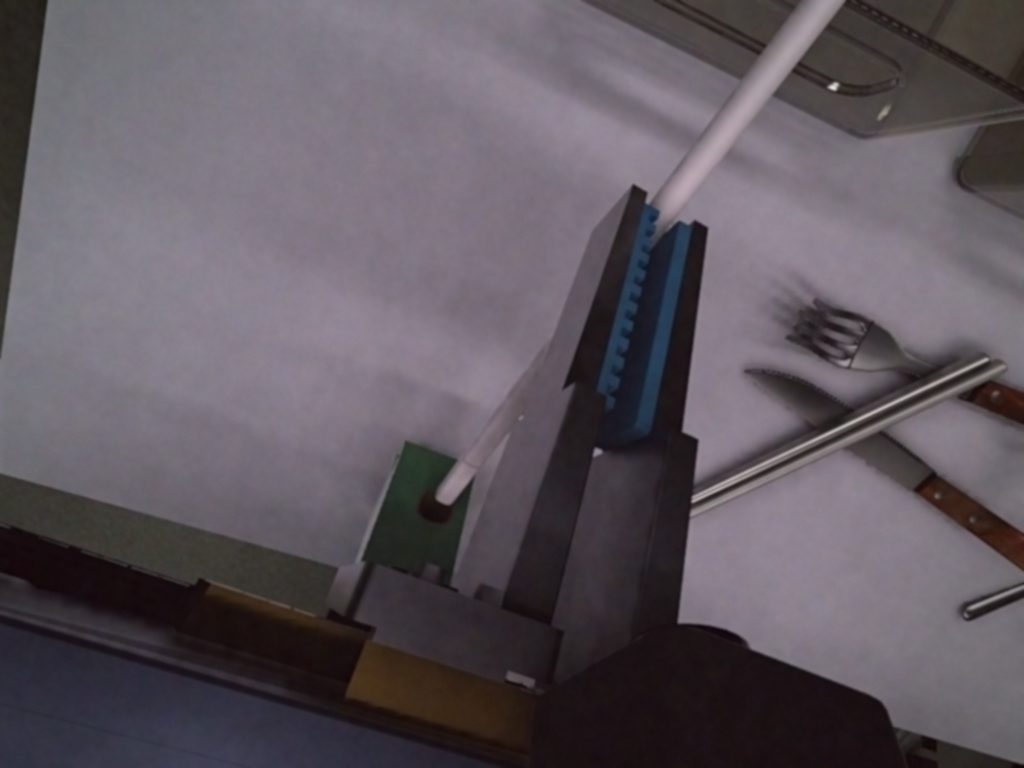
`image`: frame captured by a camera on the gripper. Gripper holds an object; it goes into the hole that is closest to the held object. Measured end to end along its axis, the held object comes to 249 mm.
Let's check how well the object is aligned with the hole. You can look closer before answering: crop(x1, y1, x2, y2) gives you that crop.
crop(390, 460, 490, 560)
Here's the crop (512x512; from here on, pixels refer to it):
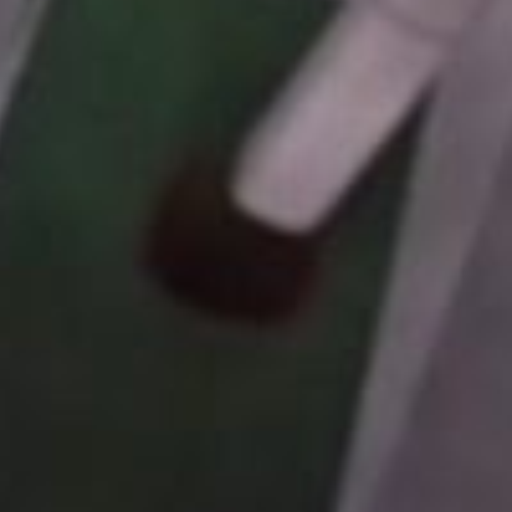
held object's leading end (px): (277,186)
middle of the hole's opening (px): (234,243)
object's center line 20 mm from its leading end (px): (389,40)
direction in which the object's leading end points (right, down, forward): [-0.45, 0.62, 0.65]
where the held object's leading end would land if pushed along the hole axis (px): (271,198)
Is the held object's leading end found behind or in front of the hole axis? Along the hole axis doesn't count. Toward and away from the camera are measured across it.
behind
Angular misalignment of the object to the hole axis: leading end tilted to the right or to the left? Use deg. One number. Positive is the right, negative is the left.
-5
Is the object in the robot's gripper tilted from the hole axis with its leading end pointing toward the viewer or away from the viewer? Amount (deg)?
away, 1°
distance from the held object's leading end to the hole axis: 4.9 mm
